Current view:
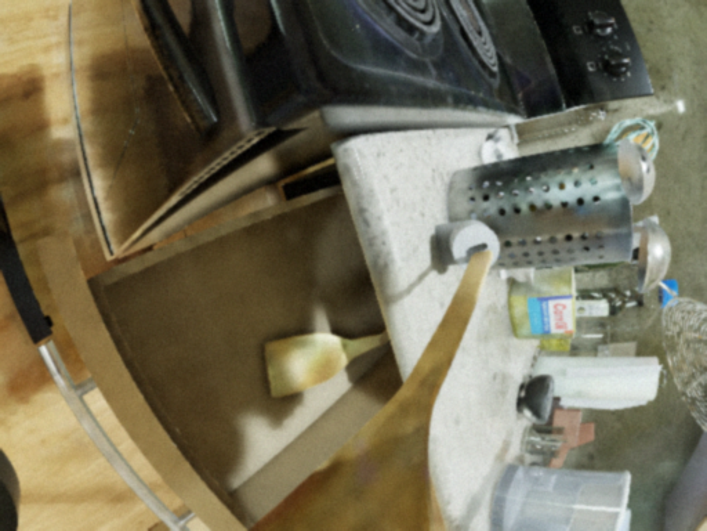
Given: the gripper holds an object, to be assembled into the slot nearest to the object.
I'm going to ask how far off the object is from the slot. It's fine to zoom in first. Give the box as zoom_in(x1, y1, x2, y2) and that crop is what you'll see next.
zoom_in(430, 200, 570, 340)
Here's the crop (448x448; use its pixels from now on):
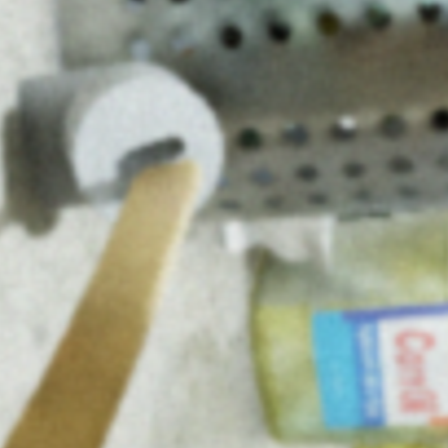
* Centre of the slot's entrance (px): (148, 155)
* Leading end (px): (171, 169)
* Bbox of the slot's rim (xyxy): [112, 137, 184, 175]
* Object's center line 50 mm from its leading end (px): (143, 243)
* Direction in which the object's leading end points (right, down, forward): [0.48, -0.35, 0.81]
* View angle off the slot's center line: 16°
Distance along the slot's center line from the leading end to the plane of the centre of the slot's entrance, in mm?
Can't tell exactly at this size: about 0 to 20 mm. A closer look would help.
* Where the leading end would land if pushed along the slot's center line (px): (168, 164)
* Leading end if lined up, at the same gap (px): (151, 160)
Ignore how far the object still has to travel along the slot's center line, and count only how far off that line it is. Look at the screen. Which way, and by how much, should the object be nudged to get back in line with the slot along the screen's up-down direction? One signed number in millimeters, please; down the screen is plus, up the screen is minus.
-2.0 mm
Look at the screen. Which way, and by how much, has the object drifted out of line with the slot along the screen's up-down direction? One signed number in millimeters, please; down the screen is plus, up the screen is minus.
+2.0 mm
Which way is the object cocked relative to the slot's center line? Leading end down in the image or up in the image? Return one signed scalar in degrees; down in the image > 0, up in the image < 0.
-6
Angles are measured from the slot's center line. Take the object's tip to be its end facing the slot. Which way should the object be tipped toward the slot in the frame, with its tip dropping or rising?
dropping
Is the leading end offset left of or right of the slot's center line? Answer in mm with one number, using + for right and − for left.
5.6
